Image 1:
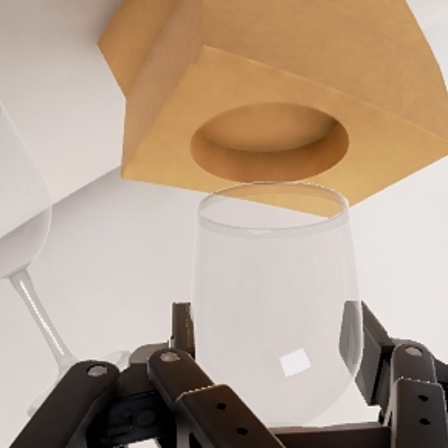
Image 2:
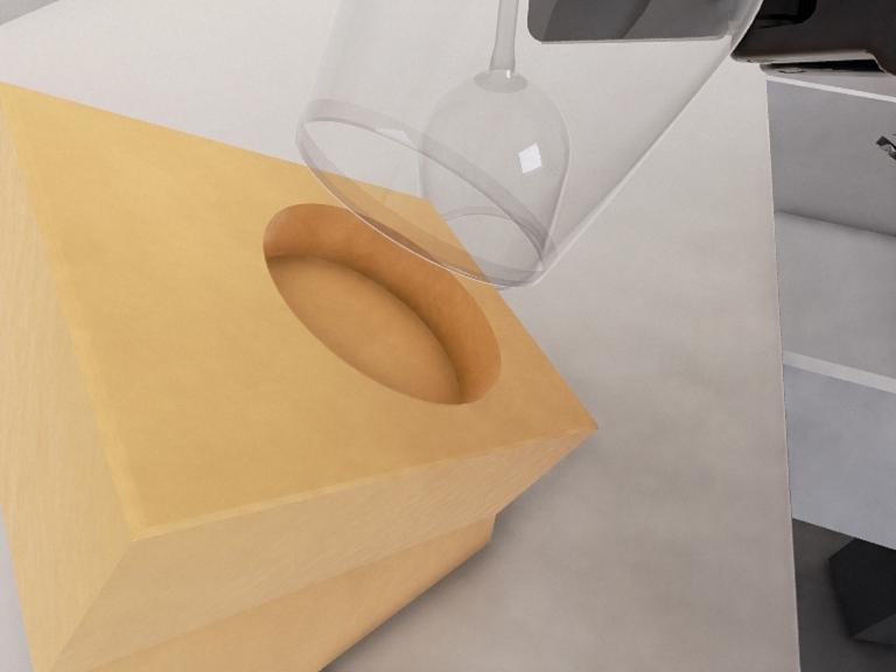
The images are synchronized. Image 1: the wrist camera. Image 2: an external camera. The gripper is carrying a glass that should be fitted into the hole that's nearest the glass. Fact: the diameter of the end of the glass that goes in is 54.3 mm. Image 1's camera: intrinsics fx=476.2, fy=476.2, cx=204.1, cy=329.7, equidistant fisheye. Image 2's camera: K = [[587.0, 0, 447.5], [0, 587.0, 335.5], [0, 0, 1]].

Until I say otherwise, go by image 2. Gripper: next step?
Tilt the glass's tail end 5° to the right, pivoting on its leading end. Shift the glass 5.8 mm to the right and 1.0 mm toward the viewer. Then guide it straight in.
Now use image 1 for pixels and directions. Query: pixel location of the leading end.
(272, 207)
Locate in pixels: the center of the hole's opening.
(269, 148)
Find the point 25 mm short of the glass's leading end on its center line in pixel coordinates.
(275, 279)
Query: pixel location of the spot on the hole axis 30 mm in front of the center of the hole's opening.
(275, 228)
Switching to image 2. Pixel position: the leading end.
(427, 199)
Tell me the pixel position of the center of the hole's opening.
(393, 295)
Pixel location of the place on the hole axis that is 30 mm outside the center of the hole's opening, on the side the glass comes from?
(482, 178)
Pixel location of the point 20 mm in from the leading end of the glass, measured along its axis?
(484, 101)
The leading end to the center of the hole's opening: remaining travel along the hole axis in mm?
20.2 mm
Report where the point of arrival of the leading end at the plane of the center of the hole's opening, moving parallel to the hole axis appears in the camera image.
(371, 276)
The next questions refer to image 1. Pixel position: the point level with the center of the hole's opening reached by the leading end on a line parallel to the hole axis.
(269, 157)
